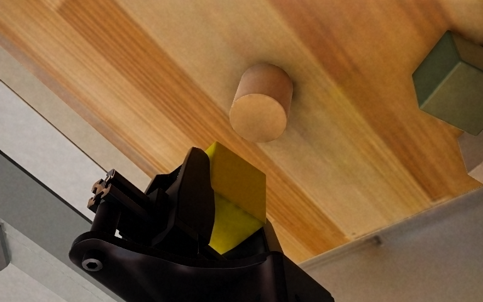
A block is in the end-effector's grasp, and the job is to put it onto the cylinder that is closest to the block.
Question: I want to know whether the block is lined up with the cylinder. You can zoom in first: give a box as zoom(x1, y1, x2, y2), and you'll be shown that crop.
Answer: zoom(120, 90, 310, 280)
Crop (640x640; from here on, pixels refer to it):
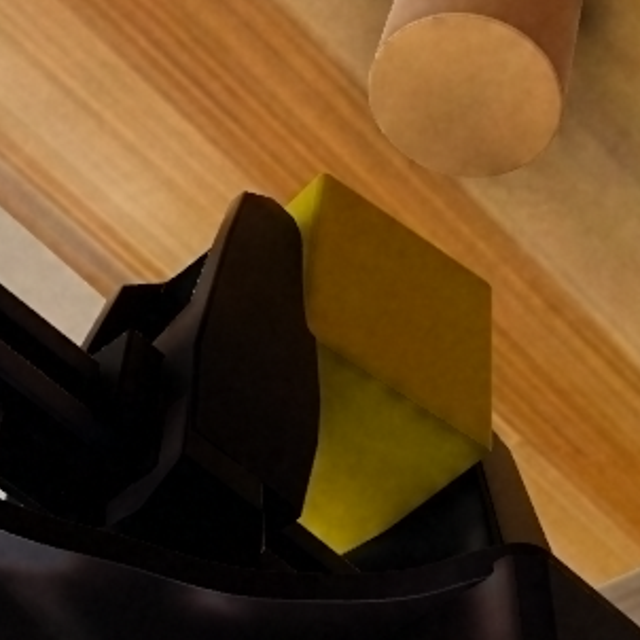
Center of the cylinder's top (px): (464, 100)
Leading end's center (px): (338, 292)
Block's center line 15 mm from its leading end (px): (328, 375)
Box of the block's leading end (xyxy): [183, 165, 496, 403]
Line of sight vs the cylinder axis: 35.4°
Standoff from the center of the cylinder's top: 35 mm
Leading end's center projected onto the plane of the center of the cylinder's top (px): (388, 131)
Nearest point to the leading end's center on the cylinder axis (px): (423, 261)
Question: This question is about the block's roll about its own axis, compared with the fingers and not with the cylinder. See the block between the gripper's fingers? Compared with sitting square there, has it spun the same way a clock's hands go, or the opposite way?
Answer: It has spun the opposite way to a clock's hands, by 10.2°.
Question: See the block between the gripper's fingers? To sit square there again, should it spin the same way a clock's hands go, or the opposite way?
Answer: It should spin the same way as a clock's hands, by 10.2°.
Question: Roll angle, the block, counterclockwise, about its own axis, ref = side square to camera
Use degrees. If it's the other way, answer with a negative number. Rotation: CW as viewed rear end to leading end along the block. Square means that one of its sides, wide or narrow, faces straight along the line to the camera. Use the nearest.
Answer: -33.7
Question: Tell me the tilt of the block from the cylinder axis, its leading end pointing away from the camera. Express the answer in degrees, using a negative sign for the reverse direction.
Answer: 1.8
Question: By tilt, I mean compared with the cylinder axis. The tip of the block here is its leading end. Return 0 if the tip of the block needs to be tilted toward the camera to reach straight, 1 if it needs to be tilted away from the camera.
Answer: 0
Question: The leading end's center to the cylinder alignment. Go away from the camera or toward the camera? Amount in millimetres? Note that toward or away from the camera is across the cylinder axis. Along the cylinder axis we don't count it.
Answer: 9 mm toward
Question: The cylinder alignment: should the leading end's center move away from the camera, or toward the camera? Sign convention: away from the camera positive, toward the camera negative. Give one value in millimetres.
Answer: -9
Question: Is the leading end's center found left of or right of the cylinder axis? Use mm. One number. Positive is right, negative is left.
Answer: -9
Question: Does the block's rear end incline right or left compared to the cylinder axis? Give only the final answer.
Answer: Right
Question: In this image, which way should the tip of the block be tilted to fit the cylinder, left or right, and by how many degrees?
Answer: Right, 7.3 degrees
